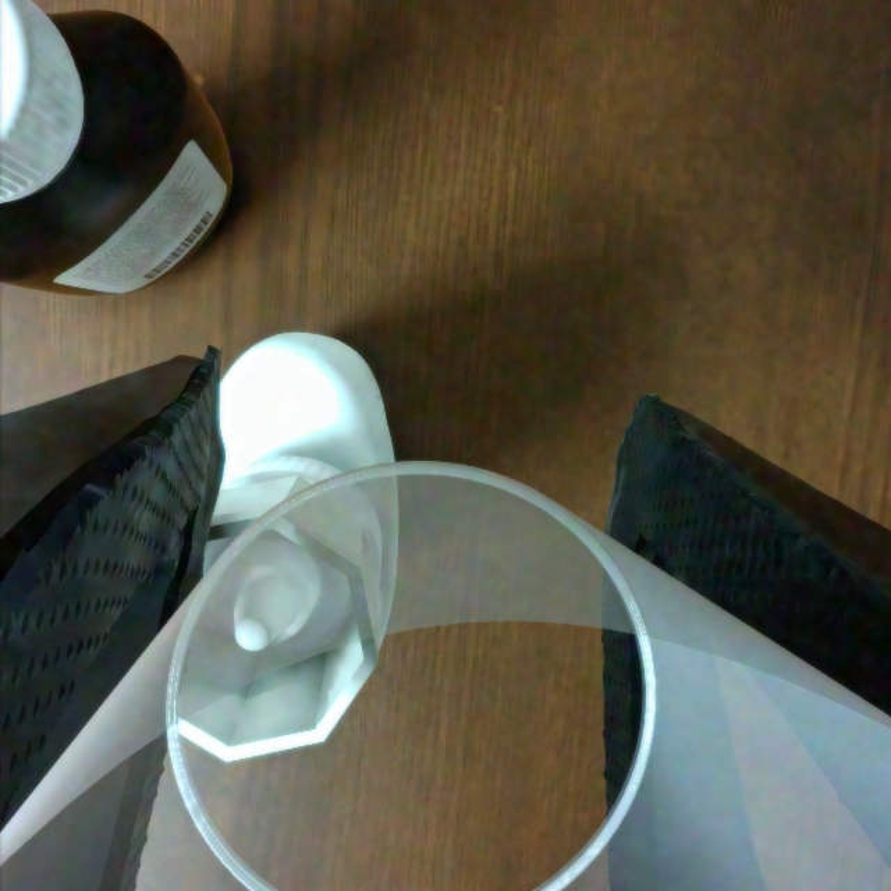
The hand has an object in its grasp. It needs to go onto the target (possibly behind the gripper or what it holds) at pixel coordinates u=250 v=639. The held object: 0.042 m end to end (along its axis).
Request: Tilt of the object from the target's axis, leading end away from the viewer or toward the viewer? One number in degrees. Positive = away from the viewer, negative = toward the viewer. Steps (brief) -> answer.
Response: If it were straight, the object would be seen about 23° from end-on
It's seen about 21° from end-on
Its rear end leans 23 - 21 = 2° toward the viewer, so its leading end points away from the viewer
So: 2

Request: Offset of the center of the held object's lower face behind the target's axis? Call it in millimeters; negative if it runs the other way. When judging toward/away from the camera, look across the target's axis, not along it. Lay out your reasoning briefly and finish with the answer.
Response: Leading end at (417,704), target at (250,639)
Gap along the axis ≈ 31.7 mm
Pushed straight on, it lands at (401,574)
Its miss has a component of 87.1 px toward the viewer
Scale that way ≈ 9.82 px/mm
Offset = 87.1 / 9.82 = 8.9 mm
So: -8.9

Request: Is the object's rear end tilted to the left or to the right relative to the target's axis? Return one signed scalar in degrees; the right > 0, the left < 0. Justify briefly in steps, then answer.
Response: Leading end at (417,704)
10 mm back along its center line: (429,774)
If it were straight, that would be at (427,783)
The difference has a component of 0.2 px to the right
At about 19.17 px/mm, that's 0.2 / 19.17 = 0.0 mm
Its rear end leans asin(0.0 / 10) = 0° that way
So: 0

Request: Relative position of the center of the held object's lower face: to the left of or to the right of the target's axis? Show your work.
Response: Leading end at (417,704), target at (250,639)
Gap along the axis ≈ 31.7 mm
Pushed straight on, it lands at (401,574)
Its miss has a component of 136.5 px to the right
Scale that way ≈ 10.11 px/mm
Offset = 136.5 / 10.11 = 13.5 mm
So: Right
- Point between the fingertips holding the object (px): (422,460)
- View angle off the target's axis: 20 degrees
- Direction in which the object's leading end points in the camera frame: [-0.09, -0.06, 0.99]
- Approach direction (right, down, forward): [-0.08, -0.11, 0.99]
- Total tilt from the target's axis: 3 degrees
